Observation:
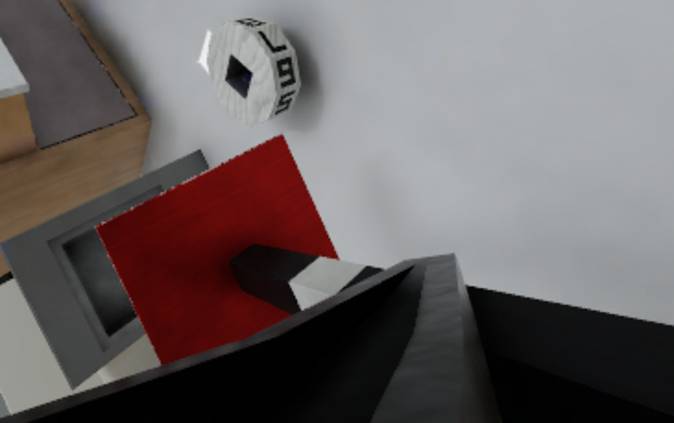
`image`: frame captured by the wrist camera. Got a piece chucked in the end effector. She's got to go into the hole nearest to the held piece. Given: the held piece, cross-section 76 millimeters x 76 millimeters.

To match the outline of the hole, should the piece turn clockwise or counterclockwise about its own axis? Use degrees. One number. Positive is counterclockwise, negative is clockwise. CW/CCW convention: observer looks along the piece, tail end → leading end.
1

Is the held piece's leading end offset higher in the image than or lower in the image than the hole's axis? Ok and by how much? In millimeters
higher, 1.5 mm

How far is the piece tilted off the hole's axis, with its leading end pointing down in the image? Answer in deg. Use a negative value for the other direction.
-6

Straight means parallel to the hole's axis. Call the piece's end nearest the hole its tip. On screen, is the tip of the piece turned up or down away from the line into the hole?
up

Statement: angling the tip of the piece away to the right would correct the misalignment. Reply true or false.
false

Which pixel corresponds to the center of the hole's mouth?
(134, 260)

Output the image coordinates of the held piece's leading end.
(239, 263)

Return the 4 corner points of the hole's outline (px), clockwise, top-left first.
(61, 244), (156, 194), (196, 273), (108, 337)

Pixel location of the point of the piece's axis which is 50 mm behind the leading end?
(314, 288)

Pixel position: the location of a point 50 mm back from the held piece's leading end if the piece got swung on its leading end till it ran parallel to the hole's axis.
(324, 267)

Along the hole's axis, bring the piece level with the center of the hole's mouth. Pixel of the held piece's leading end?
(126, 258)

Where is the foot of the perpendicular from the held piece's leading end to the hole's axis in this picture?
(253, 267)
